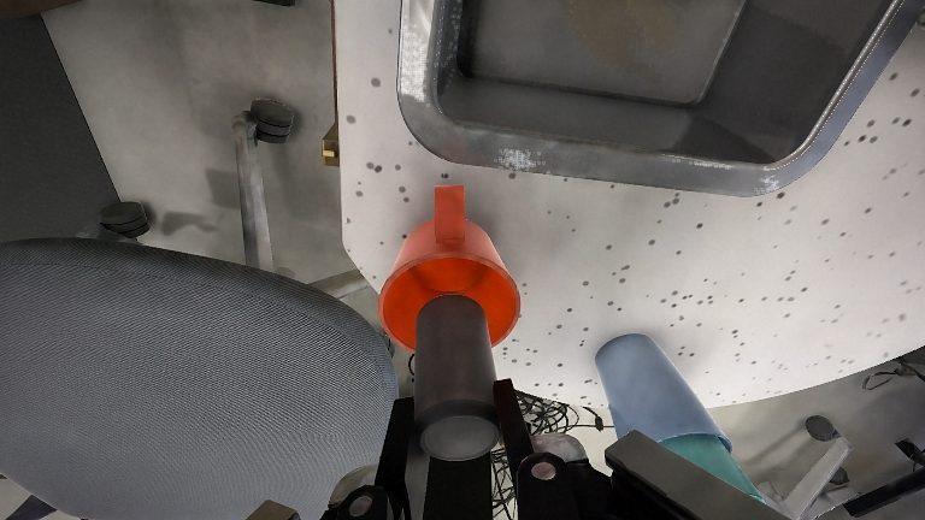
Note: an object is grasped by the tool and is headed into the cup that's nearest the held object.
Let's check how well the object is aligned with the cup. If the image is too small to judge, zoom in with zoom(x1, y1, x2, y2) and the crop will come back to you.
zoom(250, 180, 580, 510)
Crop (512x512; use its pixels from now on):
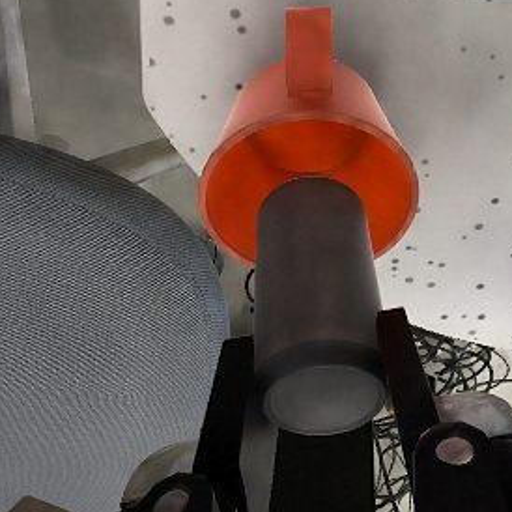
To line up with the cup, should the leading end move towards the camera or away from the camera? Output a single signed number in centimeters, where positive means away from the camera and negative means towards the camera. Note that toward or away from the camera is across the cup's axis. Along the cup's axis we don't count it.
-0.01
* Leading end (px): (310, 209)
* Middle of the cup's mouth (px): (309, 204)
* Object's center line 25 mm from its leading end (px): (316, 283)
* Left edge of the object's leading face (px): (262, 212)
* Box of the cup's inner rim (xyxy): [206, 120, 410, 274]
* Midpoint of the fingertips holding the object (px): (323, 354)
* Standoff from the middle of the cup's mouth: 0.18 cm
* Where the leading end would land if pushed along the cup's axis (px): (310, 204)
